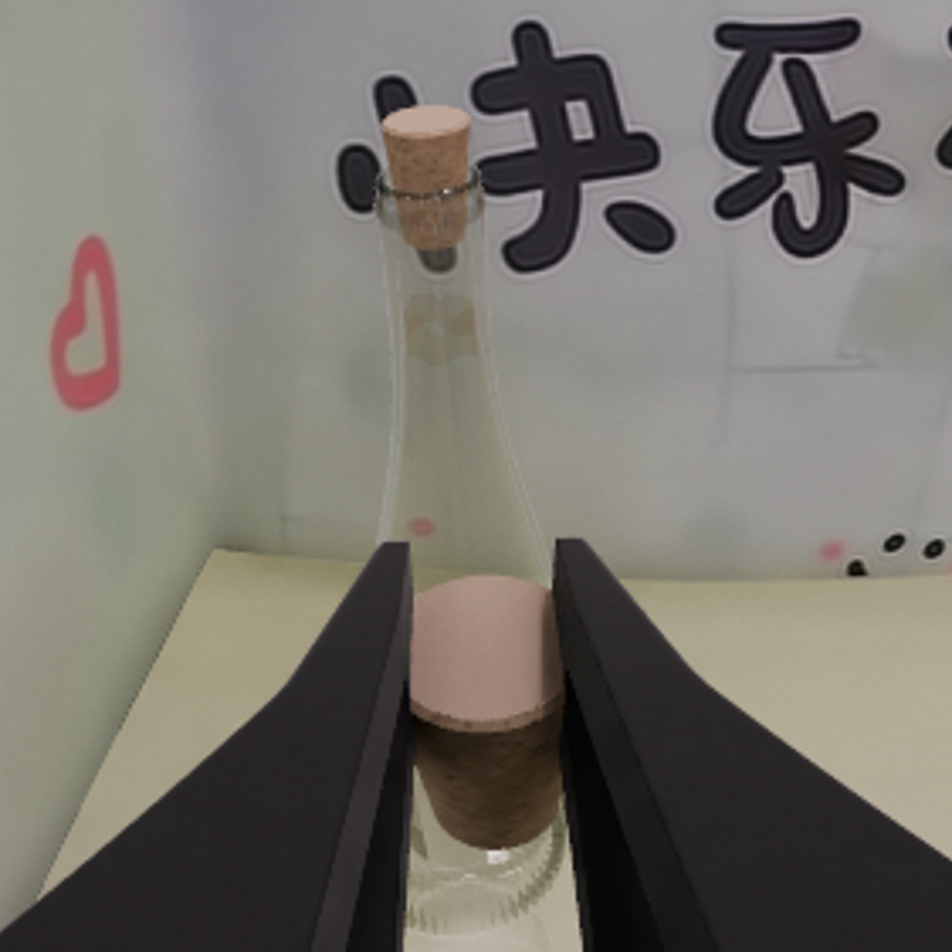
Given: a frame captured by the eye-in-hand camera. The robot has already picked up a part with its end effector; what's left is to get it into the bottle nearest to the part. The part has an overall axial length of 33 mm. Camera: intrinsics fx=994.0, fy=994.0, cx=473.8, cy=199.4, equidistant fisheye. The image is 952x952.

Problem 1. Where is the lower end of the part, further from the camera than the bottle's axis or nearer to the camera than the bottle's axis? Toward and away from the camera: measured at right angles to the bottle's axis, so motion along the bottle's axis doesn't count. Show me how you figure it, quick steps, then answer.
Lower end at [496, 799], bottle at [447, 798]
Gap along the axis ≈ 2.6 mm
Pushed straight in, it lands at [497, 809]
Its miss has a component of 16.1 px nearer to the camera
Scale that way ≈ 6.03 px/mm
Offset = 16.1 / 6.03 = 2.7 mm
Final answer: nearer

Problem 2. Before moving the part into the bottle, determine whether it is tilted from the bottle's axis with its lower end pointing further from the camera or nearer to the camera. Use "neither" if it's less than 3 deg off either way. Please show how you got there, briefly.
If it were straight, the part would be seen about 32° from end-on
It's seen about 31° from end-on
Its tail end leans 32 - 31 = 1° nearer to the camera, so its lower end points further from the camera
Final answer: neither

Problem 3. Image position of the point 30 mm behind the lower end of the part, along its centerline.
[485, 663]

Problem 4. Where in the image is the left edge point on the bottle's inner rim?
[365, 804]

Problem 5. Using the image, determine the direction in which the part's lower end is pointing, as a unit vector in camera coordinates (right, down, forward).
[0.05, 0.91, 0.41]

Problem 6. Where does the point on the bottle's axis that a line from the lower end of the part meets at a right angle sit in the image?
[446, 788]

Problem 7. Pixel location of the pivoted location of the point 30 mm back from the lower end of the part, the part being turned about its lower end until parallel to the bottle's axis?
[485, 660]
